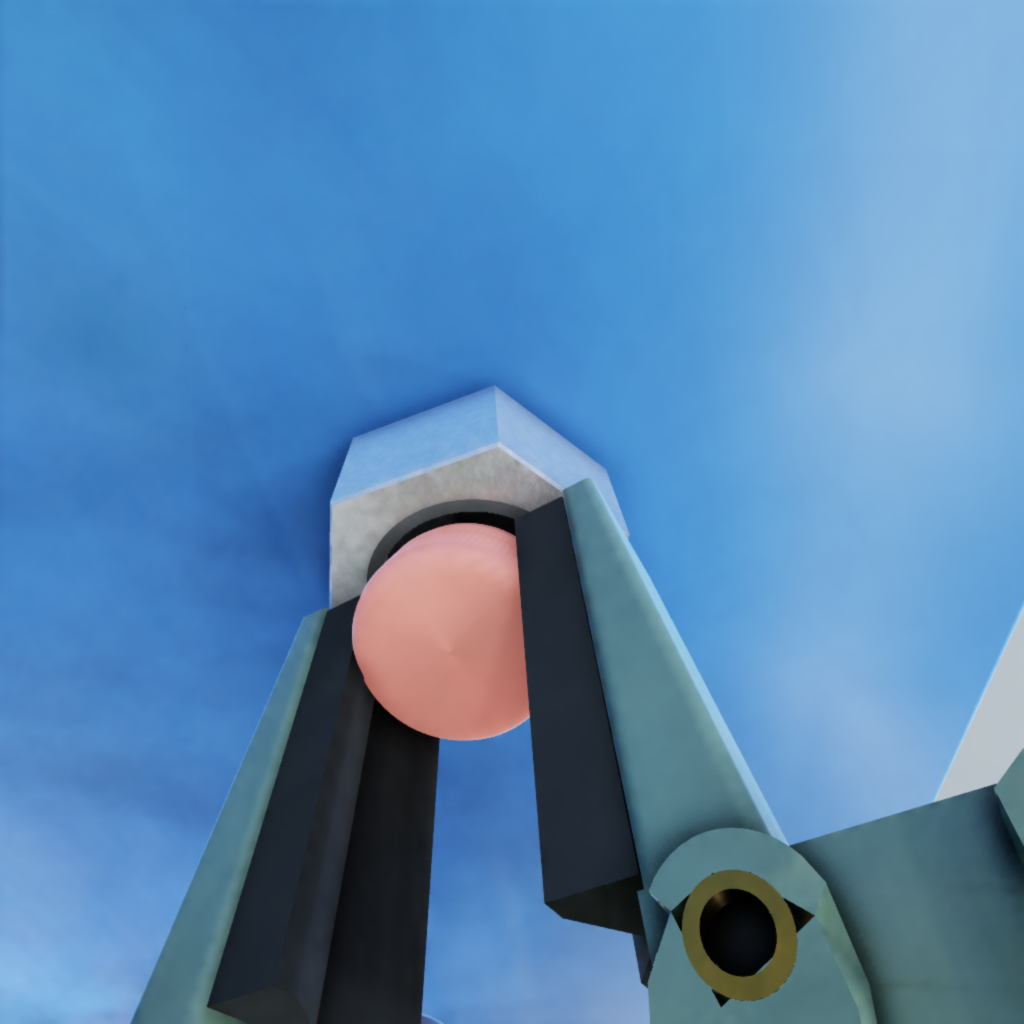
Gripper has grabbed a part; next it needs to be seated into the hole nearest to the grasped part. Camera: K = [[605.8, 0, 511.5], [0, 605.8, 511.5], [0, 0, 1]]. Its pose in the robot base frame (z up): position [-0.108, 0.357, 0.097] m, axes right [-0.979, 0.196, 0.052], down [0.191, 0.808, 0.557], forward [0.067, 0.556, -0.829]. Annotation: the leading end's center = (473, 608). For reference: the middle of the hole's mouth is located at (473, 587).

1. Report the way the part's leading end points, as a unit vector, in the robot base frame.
[-0.11, 0.37, -0.92]

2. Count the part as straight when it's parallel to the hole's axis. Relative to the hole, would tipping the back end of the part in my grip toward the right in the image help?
Yes

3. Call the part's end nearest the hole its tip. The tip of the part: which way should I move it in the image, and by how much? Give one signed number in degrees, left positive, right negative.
11°

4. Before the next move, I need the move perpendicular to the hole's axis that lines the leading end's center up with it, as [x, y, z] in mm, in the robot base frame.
[0.4, 2.0, 0.0]

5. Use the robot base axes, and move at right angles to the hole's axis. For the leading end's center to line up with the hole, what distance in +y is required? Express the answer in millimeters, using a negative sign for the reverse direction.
2.0

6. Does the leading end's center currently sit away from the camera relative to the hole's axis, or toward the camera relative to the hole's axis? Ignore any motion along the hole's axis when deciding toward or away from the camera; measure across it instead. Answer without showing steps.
Toward

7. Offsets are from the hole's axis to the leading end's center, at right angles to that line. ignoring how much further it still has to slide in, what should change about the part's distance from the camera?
make it farther

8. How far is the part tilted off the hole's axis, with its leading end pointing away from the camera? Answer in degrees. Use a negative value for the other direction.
20

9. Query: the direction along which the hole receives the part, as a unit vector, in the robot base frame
[0.00, 0.00, -1.00]
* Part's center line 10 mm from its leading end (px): (458, 636)
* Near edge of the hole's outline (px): (473, 511)
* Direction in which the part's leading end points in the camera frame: [0.13, -0.24, 0.96]
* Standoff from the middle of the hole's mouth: 7.2 mm
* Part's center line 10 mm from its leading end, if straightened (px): (472, 657)
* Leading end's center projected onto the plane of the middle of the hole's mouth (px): (473, 577)
